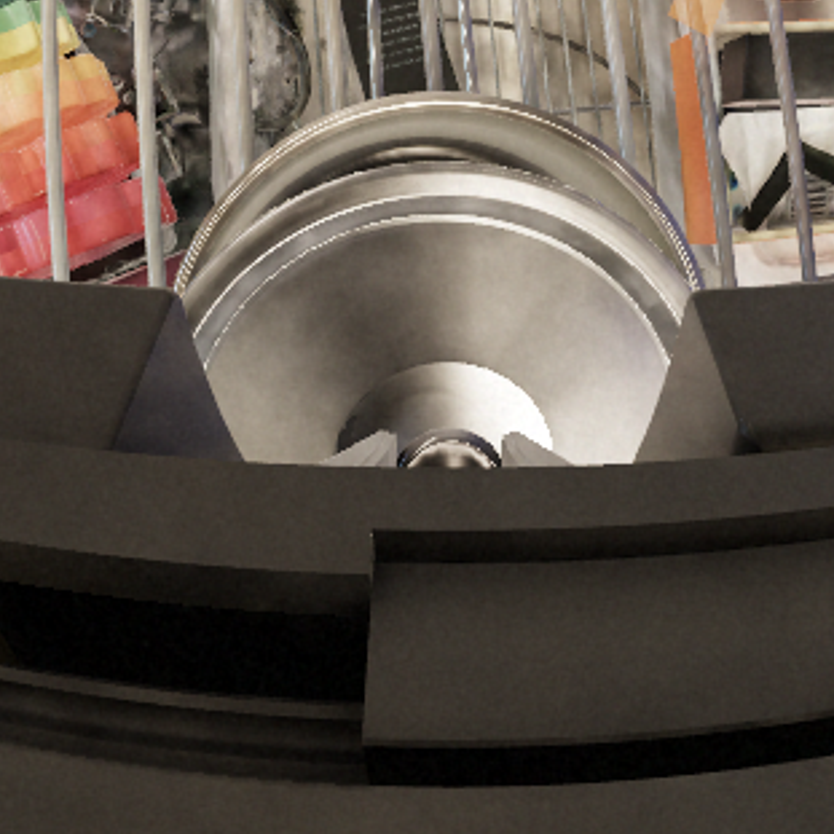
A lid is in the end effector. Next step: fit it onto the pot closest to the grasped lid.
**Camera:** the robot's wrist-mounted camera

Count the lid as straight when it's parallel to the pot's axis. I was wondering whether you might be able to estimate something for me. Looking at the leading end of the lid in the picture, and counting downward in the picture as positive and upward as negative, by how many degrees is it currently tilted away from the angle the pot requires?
-6.3°
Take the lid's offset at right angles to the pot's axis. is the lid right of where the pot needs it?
no
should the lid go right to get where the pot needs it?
yes
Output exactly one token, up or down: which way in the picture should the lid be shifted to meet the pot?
up
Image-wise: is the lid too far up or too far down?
Too far down
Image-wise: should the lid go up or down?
Up
